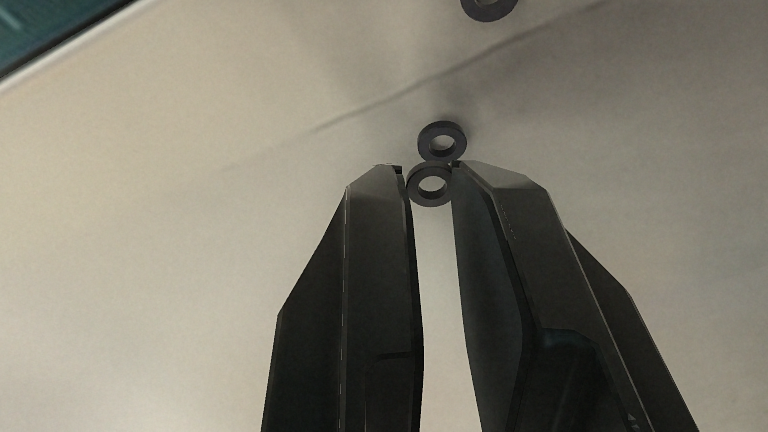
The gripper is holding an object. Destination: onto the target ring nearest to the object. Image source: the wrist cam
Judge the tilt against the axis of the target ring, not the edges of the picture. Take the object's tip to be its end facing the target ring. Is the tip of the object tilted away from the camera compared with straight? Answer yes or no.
yes
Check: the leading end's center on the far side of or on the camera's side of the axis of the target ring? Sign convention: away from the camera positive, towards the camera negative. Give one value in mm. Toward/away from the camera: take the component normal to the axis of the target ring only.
0
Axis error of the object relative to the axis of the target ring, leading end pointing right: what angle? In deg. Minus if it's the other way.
1
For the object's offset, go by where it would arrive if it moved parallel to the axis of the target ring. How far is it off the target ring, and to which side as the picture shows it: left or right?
3 mm to the left
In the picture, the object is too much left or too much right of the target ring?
Too much left
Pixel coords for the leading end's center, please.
(431, 180)
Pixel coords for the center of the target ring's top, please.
(442, 146)
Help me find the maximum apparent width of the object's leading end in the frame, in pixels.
53 px
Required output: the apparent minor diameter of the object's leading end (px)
41 px
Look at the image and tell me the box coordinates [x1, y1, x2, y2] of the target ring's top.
[417, 126, 467, 165]
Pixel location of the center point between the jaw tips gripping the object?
(431, 173)
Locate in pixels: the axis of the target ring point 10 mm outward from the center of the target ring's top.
(448, 181)
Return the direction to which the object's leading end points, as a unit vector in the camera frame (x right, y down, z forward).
[-0.02, -0.66, 0.75]
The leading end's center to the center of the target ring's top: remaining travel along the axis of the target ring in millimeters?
9 mm
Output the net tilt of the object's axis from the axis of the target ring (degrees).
4°
